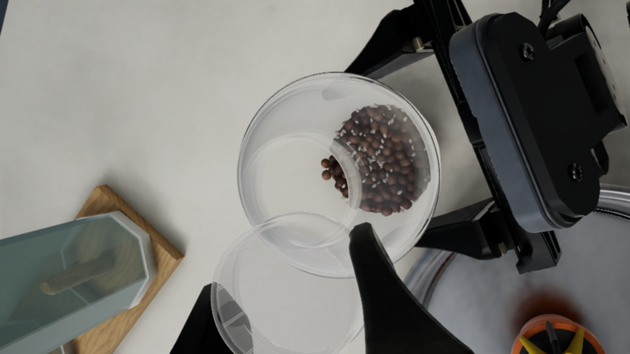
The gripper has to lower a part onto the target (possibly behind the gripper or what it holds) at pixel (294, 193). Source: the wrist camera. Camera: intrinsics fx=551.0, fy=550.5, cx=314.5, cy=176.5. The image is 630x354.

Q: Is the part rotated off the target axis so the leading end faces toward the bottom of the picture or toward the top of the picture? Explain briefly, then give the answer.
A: Leading end at (303,283)
20 mm back along its center line: (286,296)
If it were straight, that would be at (282,304)
The difference has a component of 7.8 px toward the top of the picture
At about 3.4 px/mm, that's 7.8 / 3.4 = 2.3 mm
Its back end leans asin(2.3 / 20) = 7° that way, so its leading end points toward the bottom of the picture
=> Down

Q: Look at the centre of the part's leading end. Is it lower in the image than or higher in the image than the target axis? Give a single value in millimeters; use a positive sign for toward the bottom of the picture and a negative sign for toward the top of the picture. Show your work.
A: Leading end at (303,283), target at (294,193)
Gap along the axis ≈ 15.7 mm
Pushed straight on, it lands at (316,270)
Its miss has a component of 76.1 px toward the bottom of the picture
Scale that way ≈ 2.84 px/mm
Offset = 76.1 / 2.84 = 26.8 mm
=> 26.8

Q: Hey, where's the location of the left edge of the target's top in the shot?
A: (239,191)

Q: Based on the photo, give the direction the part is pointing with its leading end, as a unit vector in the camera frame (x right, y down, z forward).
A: [0.22, 0.01, 0.98]

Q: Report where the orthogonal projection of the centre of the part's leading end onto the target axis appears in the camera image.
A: (279,200)
